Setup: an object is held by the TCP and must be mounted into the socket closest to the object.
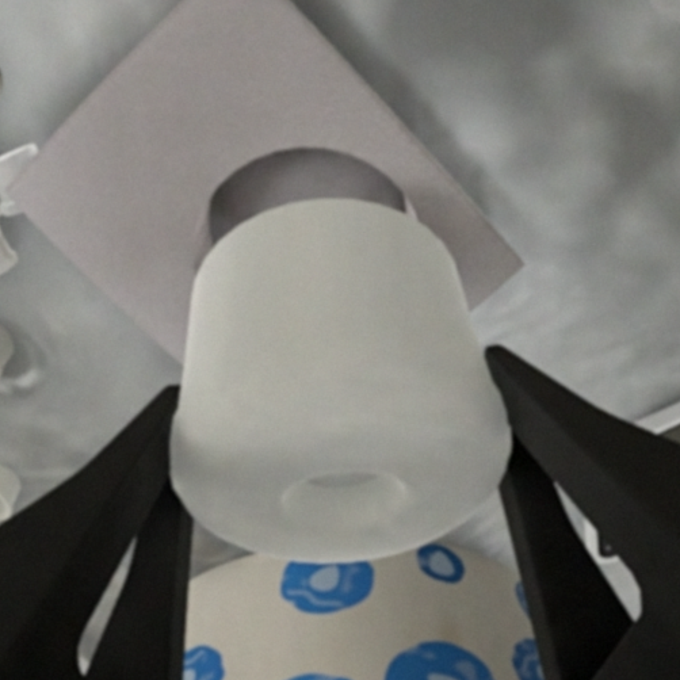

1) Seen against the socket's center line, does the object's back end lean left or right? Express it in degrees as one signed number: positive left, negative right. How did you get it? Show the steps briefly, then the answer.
Leading end at (327, 310)
30 mm back along its center line: (337, 421)
If it were straight, that would be at (332, 389)
The difference has a component of 3.9 px right
At about 5.74 px/mm, that's 3.9 / 5.74 = 0.7 mm
Its back end leans asin(0.7 / 30) = 1° that way, so its leading end points left
Final answer: -1
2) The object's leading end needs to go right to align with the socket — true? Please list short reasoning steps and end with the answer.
Leading end at (327, 310), socket at (307, 260)
Gap along the axis ≈ 28.7 mm
Pushed straight in, it lands at (323, 259)
Its miss has a component of 16.0 px right
Scale that way ≈ 3.93 px/mm
Offset = 16.0 / 3.93 = 4.1 mm
Final answer: no
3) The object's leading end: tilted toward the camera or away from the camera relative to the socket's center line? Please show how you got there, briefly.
If it were straight, the object would be seen about 28° from end-on
It's seen about 43° from end-on
Its back end leans 43 - 28 = 15° away from the camera, so its leading end points toward the camera
Final answer: toward
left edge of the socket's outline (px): (192, 263)
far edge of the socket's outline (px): (312, 359)
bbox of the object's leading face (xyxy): [193, 197, 459, 395]
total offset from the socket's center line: 4.1 mm
